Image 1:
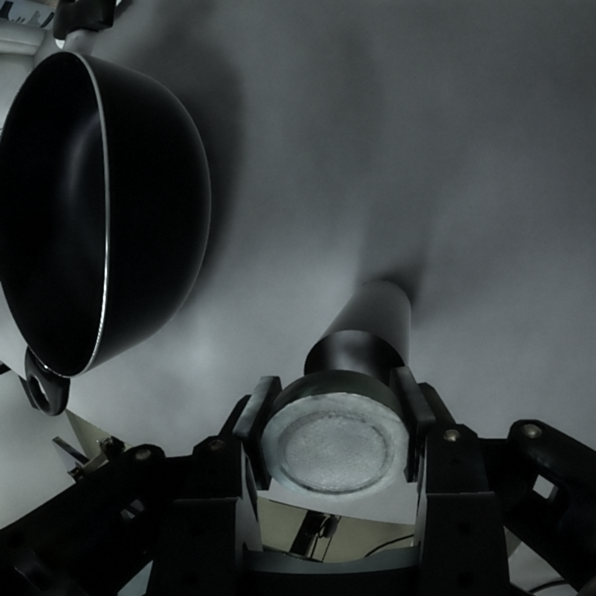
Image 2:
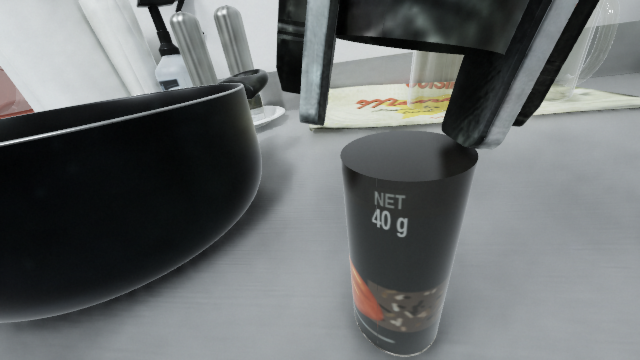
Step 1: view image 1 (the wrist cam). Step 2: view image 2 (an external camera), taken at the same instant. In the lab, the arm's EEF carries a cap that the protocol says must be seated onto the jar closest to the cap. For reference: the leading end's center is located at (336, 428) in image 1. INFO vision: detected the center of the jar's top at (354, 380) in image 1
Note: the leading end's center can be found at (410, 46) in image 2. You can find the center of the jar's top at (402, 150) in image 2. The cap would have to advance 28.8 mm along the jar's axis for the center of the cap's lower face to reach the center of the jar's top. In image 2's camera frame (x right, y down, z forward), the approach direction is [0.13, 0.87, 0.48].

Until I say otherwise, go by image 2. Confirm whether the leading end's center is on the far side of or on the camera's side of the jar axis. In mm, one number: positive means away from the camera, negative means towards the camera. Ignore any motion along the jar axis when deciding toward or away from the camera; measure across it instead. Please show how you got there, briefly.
Image 2: leading end at (410, 46), jar at (402, 150)
Image 1: leading end at (336, 428), jar at (354, 380)
Let g be the gap along the axis, d the offset away from image 2's camera, and s the offset to the right in image 2
s ≈ 0.4 mm
In image 2 it looks 26.4 mm out along the axis: 0.92 g + 0.38 d = 26.4
In image 1 it looks 15.6 mm out along the axis: 0.53 g - 0.85 d - 0.08 s = 15.6
Solving: g = 28.9 mm, d = -0.4 mm
Answer: -0.4
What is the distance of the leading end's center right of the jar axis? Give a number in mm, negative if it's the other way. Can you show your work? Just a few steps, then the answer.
Leading end at (410, 46), jar at (402, 150)
Gap along the axis ≈ 28.8 mm
Pushed straight on, it lands at (404, 150)
Its miss has a component of 1.5 px right
Scale that way ≈ 3.33 px/mm
Offset = 1.5 / 3.33 = 0.5 mm
Answer: 0.5
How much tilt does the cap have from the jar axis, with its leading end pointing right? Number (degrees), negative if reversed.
-13
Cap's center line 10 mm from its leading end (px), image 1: (335, 450)
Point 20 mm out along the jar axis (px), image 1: (342, 410)
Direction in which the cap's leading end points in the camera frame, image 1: [0.12, -0.25, 0.96]
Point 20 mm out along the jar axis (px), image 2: (406, 83)
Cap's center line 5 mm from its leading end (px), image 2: (417, 22)
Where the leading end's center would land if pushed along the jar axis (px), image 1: (355, 381)
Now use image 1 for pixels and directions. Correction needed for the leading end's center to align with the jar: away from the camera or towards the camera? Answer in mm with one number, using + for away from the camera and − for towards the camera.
-0.4
